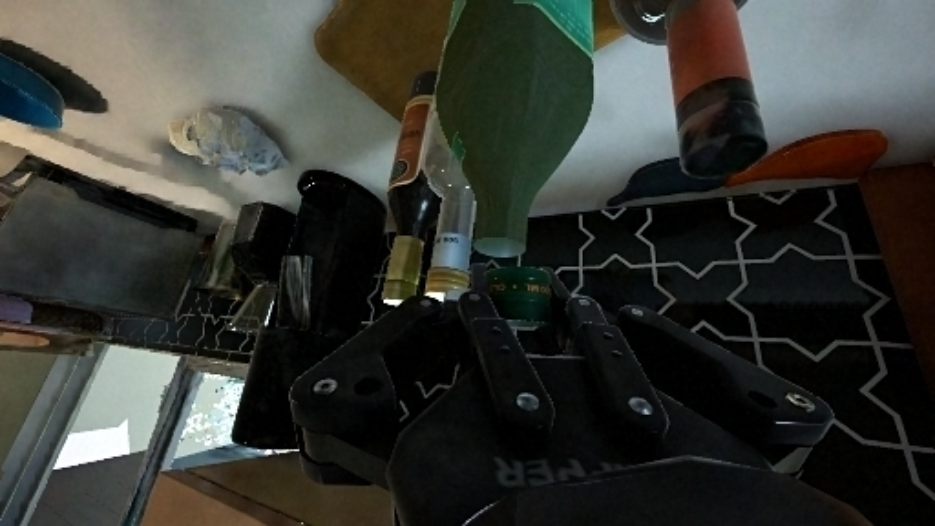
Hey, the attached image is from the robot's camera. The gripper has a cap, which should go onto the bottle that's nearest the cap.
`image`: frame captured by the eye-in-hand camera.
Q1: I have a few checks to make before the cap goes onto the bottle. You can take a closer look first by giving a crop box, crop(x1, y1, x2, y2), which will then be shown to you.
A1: crop(430, 180, 620, 370)
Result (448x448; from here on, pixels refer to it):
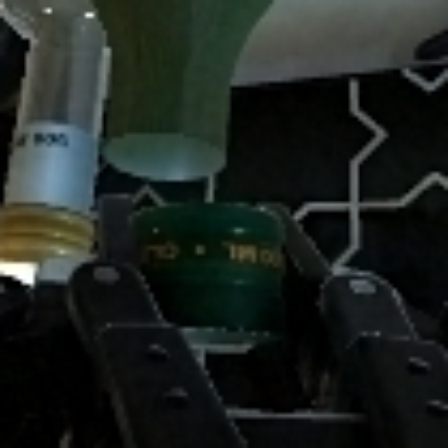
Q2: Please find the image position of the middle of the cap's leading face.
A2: (204, 219)
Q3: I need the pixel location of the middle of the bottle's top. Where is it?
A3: (163, 158)
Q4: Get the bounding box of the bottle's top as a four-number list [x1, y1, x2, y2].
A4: [102, 132, 226, 180]
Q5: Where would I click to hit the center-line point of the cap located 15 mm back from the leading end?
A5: (203, 294)
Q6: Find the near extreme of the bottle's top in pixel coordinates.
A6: (164, 132)
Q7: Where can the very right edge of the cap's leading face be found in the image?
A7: (282, 221)
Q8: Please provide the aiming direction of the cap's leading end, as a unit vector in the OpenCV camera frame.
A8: [0.04, -0.96, 0.26]
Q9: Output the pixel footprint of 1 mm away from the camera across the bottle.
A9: 1.9
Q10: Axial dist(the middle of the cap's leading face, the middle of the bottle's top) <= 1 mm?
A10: no
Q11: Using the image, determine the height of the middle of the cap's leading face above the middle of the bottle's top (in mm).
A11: 12.0
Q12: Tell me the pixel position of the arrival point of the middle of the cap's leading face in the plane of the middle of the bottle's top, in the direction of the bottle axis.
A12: (207, 164)
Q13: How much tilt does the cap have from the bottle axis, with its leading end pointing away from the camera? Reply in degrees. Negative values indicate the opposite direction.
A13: -4
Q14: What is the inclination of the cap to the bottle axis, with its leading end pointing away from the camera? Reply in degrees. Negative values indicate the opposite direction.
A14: -4
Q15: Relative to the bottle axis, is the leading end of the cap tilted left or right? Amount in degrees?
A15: 4° left
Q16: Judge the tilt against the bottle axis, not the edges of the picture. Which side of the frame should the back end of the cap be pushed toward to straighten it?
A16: Left
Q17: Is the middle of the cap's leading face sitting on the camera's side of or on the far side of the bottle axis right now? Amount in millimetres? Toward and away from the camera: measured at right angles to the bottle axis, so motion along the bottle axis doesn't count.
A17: Hard to tell from this view: somewhere between 7.0 mm to the camera's side and 3.0 mm to the far side. I'd look again from closer, or from another side.
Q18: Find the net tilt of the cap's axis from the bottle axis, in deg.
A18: 6
